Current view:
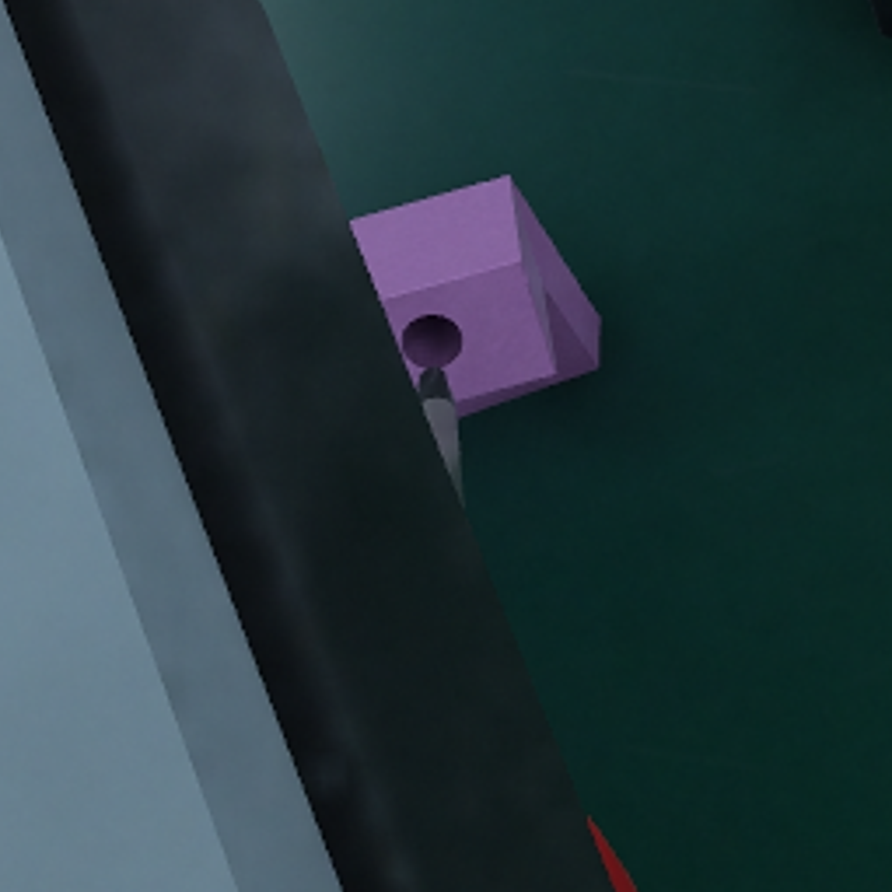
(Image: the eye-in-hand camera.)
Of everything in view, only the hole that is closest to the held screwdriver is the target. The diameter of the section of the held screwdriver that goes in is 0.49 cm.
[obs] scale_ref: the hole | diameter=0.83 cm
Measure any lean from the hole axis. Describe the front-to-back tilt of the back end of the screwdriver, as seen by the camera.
Leaning toward the camera
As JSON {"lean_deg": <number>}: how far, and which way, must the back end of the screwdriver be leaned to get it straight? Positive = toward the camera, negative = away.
{"lean_deg": -6}
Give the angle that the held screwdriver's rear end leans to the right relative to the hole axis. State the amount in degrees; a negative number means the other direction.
0
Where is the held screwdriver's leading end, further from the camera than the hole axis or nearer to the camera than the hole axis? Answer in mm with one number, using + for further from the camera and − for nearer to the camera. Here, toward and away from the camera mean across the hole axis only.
-8
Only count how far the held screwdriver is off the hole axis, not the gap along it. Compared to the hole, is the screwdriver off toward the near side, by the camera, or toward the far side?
Toward the near side, 8 mm.
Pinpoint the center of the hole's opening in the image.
(431, 341)
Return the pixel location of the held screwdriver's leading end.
(433, 370)
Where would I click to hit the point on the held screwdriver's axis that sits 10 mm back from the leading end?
(434, 402)
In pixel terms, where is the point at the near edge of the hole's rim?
(430, 314)
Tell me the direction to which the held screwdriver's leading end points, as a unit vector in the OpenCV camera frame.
[-0.01, -0.38, 0.93]
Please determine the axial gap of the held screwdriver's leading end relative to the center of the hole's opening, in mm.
22
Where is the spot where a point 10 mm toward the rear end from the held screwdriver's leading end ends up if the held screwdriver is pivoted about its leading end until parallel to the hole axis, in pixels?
(436, 409)
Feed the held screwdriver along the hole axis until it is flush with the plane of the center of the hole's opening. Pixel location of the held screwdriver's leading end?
(429, 290)
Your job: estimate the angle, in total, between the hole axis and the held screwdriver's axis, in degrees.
6
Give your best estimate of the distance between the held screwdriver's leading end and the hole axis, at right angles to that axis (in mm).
8
